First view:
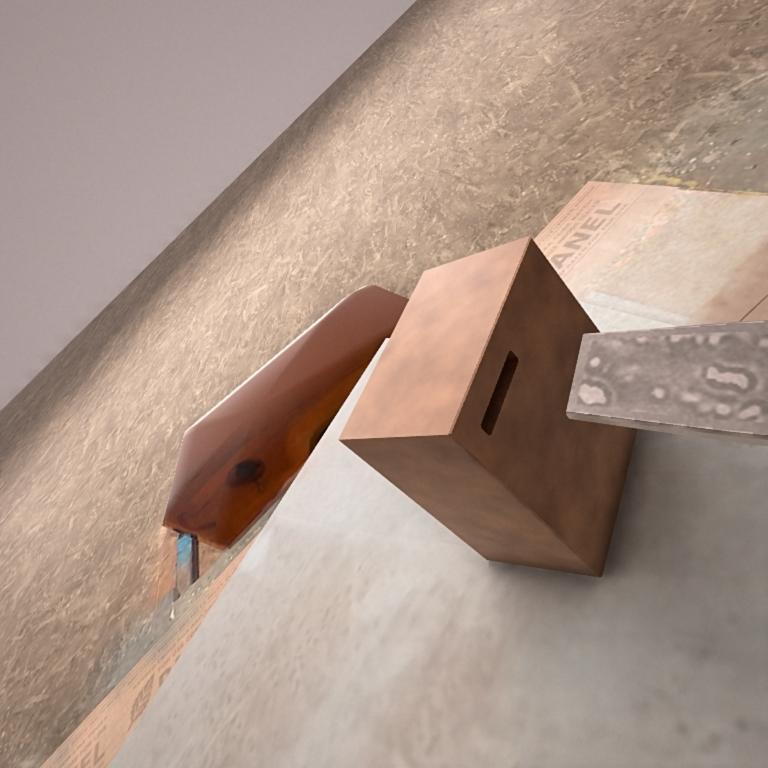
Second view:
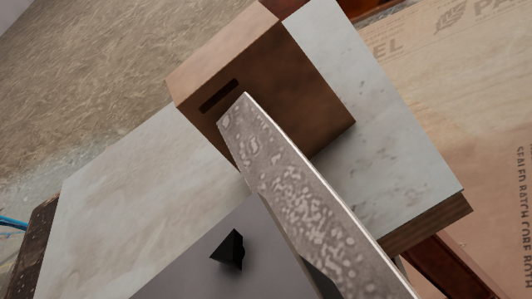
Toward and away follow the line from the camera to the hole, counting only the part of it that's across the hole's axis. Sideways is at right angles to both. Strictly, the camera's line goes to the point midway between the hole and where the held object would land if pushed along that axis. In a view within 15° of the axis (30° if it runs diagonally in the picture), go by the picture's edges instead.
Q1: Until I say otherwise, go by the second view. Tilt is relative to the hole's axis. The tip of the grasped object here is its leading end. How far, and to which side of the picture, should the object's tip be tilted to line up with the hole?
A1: 3° to the right

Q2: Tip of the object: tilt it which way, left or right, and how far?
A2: 3° to the right

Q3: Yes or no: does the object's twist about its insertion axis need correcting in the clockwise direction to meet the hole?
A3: Yes

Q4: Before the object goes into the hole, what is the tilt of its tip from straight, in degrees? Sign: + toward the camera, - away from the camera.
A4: +13°

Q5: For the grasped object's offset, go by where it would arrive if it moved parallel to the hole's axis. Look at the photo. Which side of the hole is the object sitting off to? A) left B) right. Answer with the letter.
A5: B

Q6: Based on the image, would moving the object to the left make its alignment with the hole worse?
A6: No

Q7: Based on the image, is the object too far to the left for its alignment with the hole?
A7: No
